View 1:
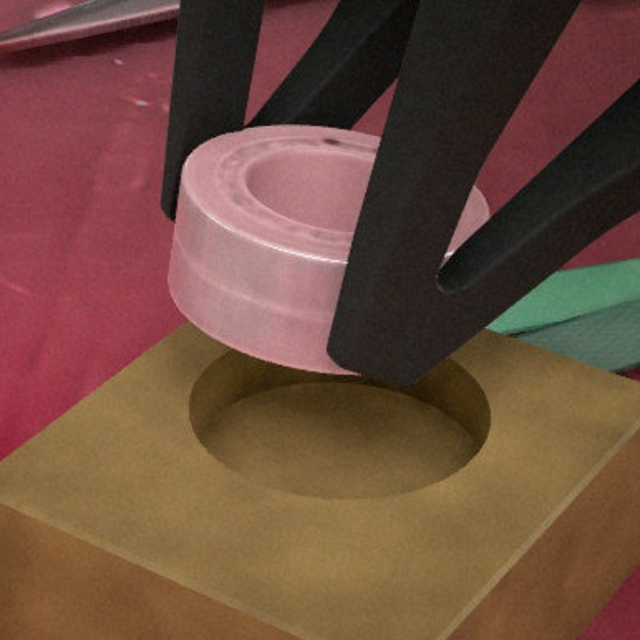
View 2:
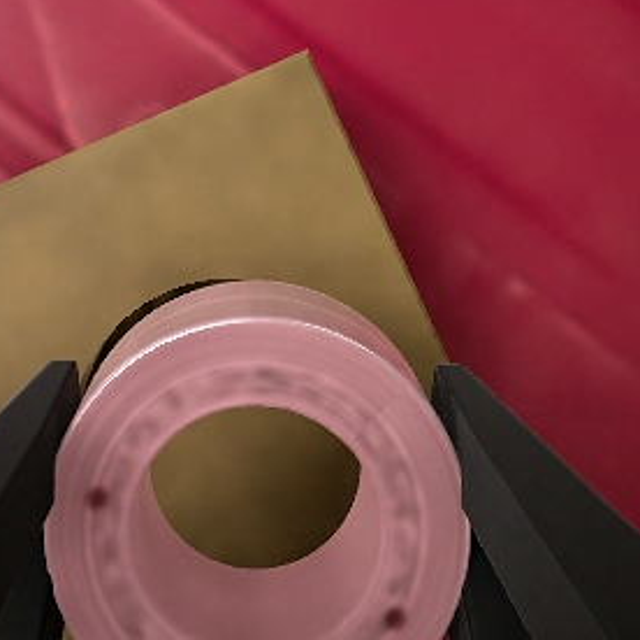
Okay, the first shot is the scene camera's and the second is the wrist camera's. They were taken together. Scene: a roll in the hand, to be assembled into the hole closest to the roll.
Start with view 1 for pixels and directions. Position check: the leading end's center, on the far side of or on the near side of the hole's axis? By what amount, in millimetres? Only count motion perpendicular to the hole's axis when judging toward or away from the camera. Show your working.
View 1: leading end at [317, 297], hole at [339, 408]
View 2: leading end at [254, 461], hole at [228, 443]
Let g be the gap along the axis, d the offset away from view 1's camera, and s the offset to the right in view 1
s ≈ -3.6 mm
In view 1 it looks 14.9 mm out along the axis: 0.82 g + 0.57 d = 14.9
In view 2 it looks 3.0 mm across the axis (right is positive): 0.83 d - 0.56 s = 3.0
Solving: g = 17.3 mm, d = 1.2 mm
=> far side, 1.2 mm
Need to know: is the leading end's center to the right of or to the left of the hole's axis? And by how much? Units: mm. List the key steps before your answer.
Leading end at [317, 297], hole at [339, 408]
Gap along the axis ≈ 17.3 mm
Pushed straight in, it lands at [314, 402]
Its miss has a component of 25.5 px left
Scale that way ≈ 7.12 px/mm
Offset = 25.5 / 7.12 = 3.6 mm
=> left, 3.6 mm
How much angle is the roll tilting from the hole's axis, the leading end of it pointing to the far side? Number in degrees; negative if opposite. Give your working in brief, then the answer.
If it were straight, the roll would be seen about 58° from end-on
It's seen about 62° from end-on
Its back end leans 62 - 58 = 4° to the far side, so its leading end points to the near side
=> -4
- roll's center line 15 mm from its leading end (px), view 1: [334, 199]
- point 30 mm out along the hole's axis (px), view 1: [347, 222]
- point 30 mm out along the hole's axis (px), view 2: [227, 519]
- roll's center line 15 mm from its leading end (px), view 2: [256, 524]
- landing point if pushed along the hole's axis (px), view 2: [251, 425]
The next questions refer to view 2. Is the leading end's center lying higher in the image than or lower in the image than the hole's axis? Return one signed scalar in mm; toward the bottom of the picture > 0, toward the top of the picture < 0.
-2.2
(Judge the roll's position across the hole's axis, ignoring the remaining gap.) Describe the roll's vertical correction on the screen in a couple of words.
Move it down
